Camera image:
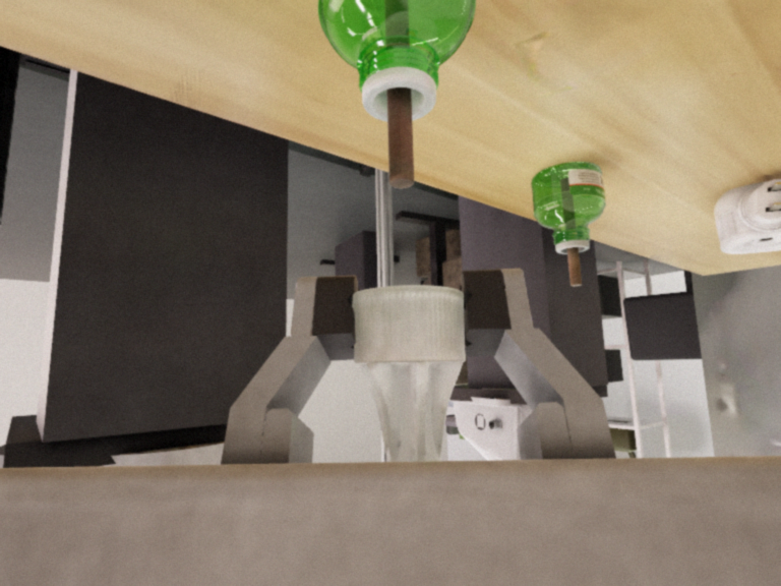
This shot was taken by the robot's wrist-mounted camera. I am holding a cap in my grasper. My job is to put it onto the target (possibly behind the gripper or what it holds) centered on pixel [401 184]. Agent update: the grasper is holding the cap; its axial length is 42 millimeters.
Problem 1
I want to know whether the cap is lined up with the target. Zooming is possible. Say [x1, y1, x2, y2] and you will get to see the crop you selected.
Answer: [300, 100, 620, 420]
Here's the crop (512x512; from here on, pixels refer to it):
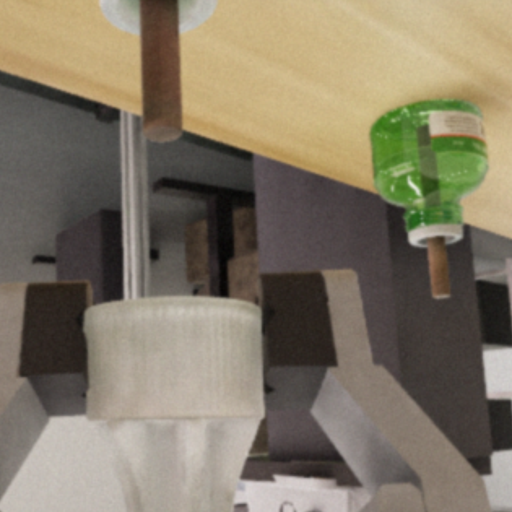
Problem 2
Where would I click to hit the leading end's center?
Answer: (171, 311)
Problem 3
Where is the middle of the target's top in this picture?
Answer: (162, 134)
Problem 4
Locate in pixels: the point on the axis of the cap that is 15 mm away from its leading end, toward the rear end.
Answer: (174, 406)
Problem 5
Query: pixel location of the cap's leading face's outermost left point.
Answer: (81, 315)
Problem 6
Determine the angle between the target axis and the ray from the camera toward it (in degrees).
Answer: 67
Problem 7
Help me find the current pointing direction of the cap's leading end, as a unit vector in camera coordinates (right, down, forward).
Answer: [-0.03, -0.99, 0.17]
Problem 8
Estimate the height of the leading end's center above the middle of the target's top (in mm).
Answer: 31.2
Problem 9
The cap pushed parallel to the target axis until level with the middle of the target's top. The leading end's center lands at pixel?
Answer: (165, 127)
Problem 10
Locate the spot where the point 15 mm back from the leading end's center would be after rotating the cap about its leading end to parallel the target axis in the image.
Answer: (174, 406)
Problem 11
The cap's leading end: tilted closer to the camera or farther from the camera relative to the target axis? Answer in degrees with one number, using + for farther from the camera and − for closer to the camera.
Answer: 0
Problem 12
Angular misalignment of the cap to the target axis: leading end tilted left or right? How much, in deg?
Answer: 0°
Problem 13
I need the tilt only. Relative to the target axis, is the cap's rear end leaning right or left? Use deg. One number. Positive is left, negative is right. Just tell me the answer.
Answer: 0
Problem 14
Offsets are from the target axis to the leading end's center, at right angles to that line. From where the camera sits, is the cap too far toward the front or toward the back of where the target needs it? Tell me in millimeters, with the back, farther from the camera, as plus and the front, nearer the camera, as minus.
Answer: -3.0 mm
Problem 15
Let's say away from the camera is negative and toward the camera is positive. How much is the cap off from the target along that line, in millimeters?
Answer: +3.0 mm
